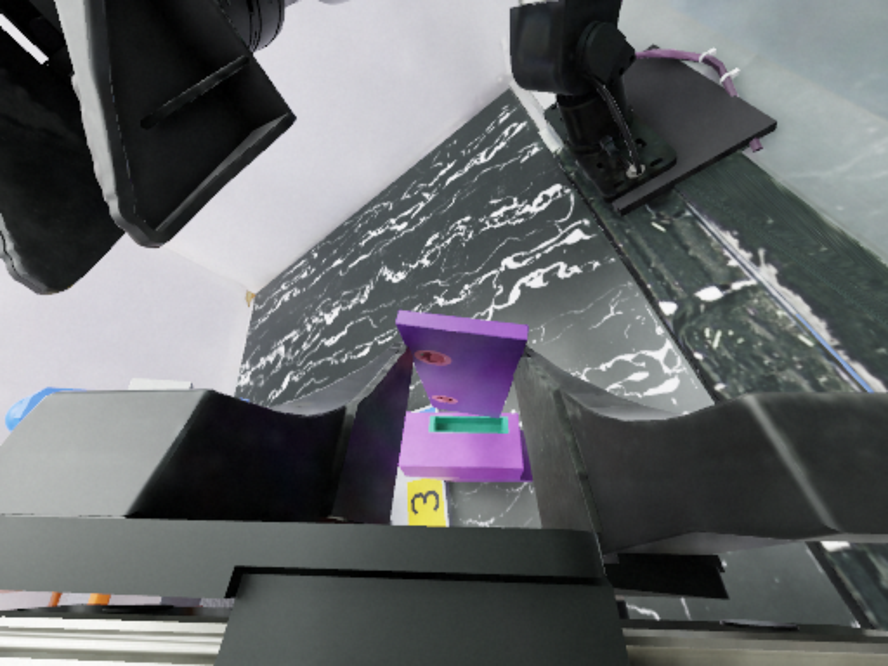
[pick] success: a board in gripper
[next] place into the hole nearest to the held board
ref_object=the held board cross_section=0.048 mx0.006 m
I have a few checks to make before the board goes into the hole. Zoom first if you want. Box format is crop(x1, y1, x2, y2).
crop(330, 150, 670, 490)
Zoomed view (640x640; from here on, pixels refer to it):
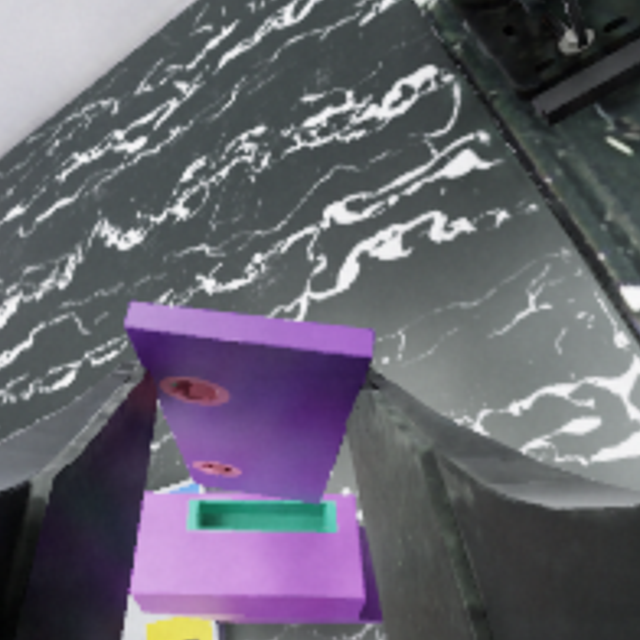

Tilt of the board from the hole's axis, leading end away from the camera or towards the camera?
away

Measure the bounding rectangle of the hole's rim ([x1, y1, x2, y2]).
[196, 501, 328, 530]

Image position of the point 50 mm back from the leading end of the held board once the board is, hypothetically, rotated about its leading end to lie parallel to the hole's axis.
(253, 418)

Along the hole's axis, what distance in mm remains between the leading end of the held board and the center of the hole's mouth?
Hard to tell from this far: roughly 19 to 47 mm. A closer look would settle it.

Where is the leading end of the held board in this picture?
(257, 487)

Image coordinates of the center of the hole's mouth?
(261, 515)

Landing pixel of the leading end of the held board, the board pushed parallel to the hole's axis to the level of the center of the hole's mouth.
(259, 515)

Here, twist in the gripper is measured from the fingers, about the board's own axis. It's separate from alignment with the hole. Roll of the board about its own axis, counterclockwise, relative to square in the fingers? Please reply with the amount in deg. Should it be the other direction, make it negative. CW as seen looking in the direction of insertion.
-9

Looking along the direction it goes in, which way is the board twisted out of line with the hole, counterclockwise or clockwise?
It's twisted 8° clockwise out of line.

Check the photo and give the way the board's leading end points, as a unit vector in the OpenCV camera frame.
[0.08, 0.45, 0.89]

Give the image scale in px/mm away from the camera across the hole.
2.3
